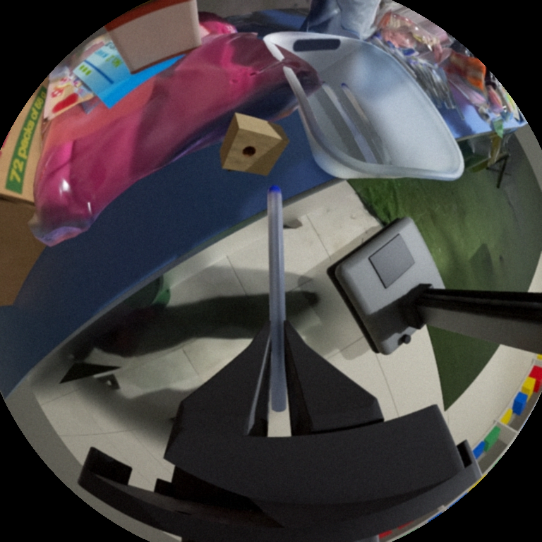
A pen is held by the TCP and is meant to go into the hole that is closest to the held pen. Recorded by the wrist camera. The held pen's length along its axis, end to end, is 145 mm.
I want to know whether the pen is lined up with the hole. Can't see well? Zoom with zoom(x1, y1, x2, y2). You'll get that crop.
zoom(210, 140, 340, 270)
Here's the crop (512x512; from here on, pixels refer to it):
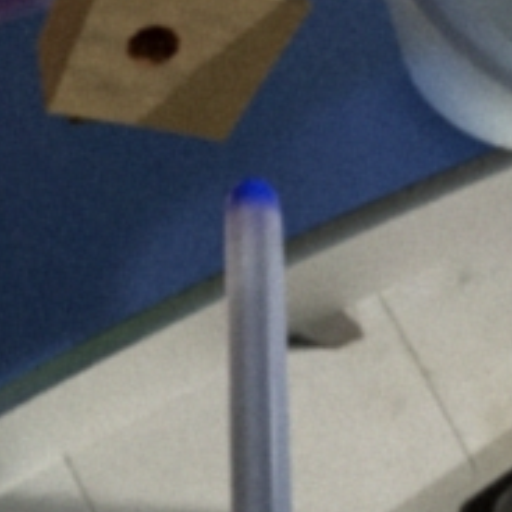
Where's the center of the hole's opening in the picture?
[153, 46]
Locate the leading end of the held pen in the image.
[252, 186]
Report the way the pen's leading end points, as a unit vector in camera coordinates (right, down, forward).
[-0.02, -1.00, 0.07]
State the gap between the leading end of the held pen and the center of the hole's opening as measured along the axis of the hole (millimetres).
35.3
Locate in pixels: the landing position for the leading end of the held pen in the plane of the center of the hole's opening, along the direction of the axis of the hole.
[208, 59]
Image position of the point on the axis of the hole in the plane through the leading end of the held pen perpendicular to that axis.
[189, 174]
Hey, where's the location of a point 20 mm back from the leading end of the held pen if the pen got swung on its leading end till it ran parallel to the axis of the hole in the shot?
[283, 281]
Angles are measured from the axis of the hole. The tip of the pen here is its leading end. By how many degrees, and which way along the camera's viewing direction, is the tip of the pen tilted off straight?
13° toward the camera
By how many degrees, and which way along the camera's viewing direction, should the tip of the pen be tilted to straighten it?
13° away from the camera
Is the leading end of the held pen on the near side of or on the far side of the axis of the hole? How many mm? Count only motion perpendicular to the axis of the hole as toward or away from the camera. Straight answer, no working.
7.1 mm to the far side
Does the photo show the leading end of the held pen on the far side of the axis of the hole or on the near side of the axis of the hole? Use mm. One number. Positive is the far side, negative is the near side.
+7.1
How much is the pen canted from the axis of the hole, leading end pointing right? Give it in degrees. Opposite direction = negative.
+14
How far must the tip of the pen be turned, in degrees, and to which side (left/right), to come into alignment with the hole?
14 degrees, left
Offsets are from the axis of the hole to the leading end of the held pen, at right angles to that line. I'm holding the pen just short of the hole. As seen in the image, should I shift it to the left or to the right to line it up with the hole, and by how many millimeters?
To the left, 8.9 mm
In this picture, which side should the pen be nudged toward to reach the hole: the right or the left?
It should be nudged toward the left.
